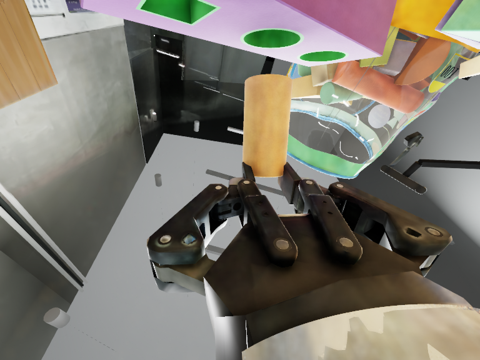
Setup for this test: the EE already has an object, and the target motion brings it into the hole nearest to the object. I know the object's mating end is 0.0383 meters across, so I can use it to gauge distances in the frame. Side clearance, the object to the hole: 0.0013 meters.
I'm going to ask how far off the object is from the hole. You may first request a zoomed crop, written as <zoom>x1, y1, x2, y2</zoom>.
<zoom>160, 0, 420, 260</zoom>
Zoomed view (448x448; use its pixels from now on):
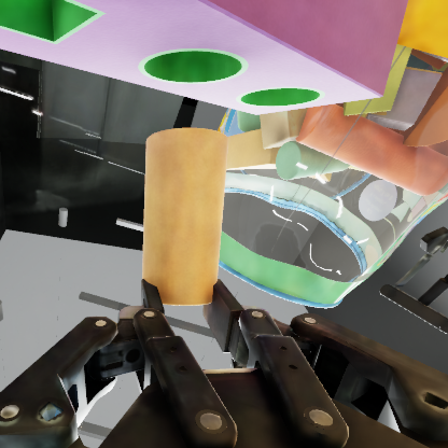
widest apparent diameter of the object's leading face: 83 px
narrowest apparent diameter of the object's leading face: 23 px
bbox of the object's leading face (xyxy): [146, 126, 228, 150]
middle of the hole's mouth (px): [192, 68]
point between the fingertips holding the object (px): [179, 294]
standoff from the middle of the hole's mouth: 26 mm
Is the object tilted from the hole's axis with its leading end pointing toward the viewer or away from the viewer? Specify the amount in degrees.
8° away
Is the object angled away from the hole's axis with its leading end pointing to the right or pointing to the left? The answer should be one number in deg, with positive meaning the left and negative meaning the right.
2
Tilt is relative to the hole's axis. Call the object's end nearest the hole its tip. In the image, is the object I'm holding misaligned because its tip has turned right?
No
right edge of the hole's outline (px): [241, 68]
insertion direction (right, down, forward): [0.03, -0.93, -0.37]
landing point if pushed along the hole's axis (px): [192, 72]
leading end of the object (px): [186, 139]
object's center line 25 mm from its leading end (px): [184, 196]
